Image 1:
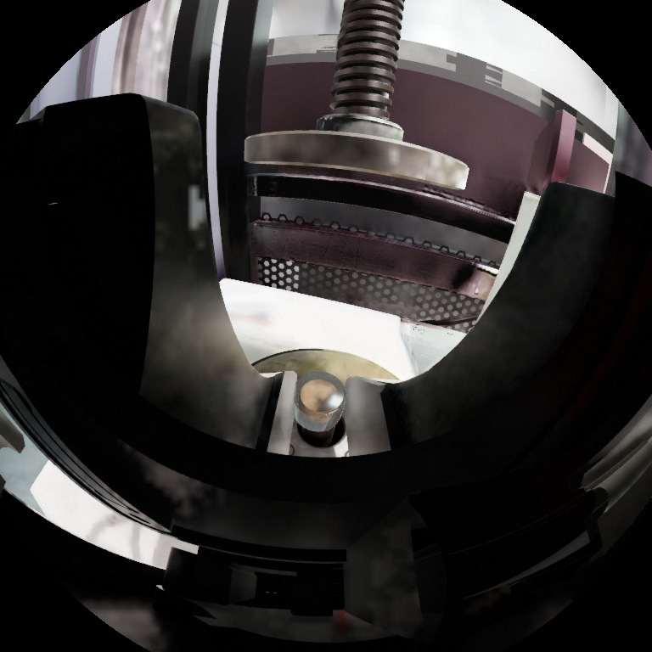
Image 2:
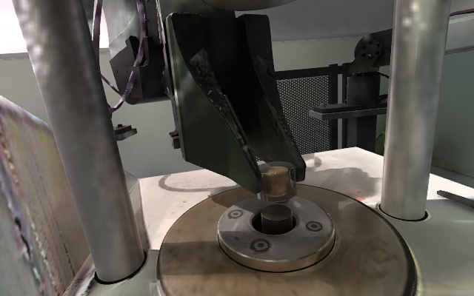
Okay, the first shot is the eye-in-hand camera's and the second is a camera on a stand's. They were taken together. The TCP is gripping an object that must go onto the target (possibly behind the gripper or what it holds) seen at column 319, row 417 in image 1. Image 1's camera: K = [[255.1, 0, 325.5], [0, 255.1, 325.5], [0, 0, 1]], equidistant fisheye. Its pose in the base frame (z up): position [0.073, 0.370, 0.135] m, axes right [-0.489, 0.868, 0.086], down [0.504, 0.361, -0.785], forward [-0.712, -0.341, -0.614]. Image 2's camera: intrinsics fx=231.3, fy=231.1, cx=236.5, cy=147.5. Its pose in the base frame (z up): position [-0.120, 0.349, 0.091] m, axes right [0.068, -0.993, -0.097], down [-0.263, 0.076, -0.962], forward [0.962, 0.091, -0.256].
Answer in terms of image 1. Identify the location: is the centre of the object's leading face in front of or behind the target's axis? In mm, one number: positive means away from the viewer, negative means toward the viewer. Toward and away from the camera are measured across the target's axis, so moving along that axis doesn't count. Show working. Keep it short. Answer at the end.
Image 1: leading end at x=317, y=409, target at x=319, y=417
Image 2: leading end at x=276, y=193, target at x=276, y=211
Let g be the gap along the axis, d the offset away from image 1's camera, and s the offset to the right in image 1
s ≈ -1.7 mm
In image 1 it looks 3.7 mm out along the axis: 0.52 g + 0.85 d + 0.01 s = 3.7
In image 2 it looks 10.3 mm out along the axis: 0.86 g - 0.45 d - 0.24 s = 10.3
Solving: g = 10.4 mm, d = -2.0 mm
Answer: -2.0
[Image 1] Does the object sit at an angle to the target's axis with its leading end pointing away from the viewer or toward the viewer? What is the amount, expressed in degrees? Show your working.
Leading end at x=317, y=409
10 mm back along its center line: x=318, y=399
If it were straight, that would be at x=318, y=398
The difference has a component of 1.5 px toward the viewer
At about 1.71 px/mm, that's 1.5 / 1.71 = 0.9 mm
Its rear end leans asin(0.9 / 10) = 5° that way, so its leading end points away from the viewer
Answer: 5 deg away
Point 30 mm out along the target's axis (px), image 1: x=324, y=382
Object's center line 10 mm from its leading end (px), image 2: x=274, y=177
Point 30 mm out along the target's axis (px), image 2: x=273, y=164
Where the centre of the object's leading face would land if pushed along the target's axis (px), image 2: x=277, y=209
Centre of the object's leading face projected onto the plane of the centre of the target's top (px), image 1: x=316, y=420
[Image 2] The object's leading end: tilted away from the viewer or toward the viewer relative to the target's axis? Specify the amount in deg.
4 deg toward
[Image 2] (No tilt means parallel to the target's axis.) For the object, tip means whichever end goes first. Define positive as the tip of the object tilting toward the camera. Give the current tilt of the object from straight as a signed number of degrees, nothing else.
4
